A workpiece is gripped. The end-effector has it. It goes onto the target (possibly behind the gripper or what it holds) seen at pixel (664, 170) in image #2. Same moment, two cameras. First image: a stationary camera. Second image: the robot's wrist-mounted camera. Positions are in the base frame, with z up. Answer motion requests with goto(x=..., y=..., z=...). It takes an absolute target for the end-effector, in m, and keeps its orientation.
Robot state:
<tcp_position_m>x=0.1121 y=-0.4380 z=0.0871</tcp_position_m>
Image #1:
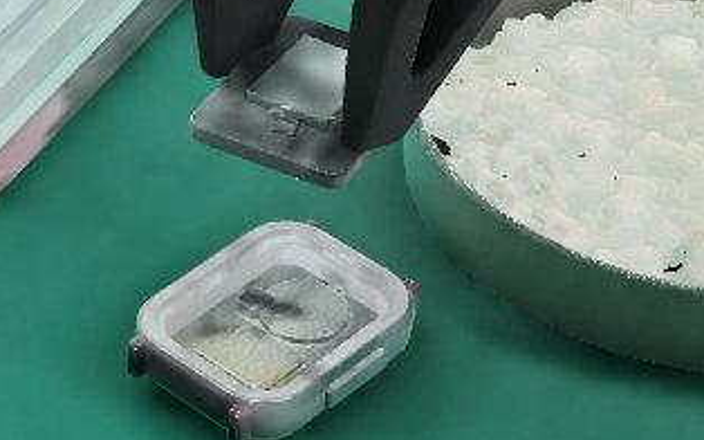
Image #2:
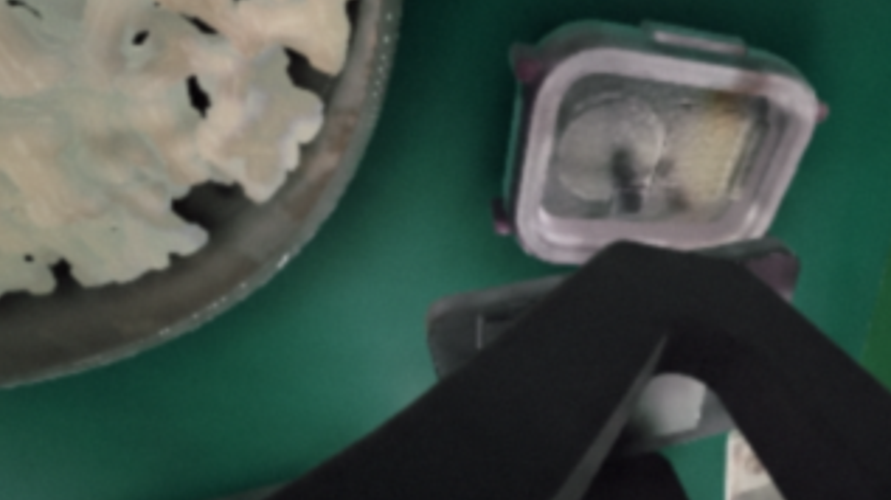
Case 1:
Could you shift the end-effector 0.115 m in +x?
goto(x=0.2271, y=-0.4380, z=0.0871)
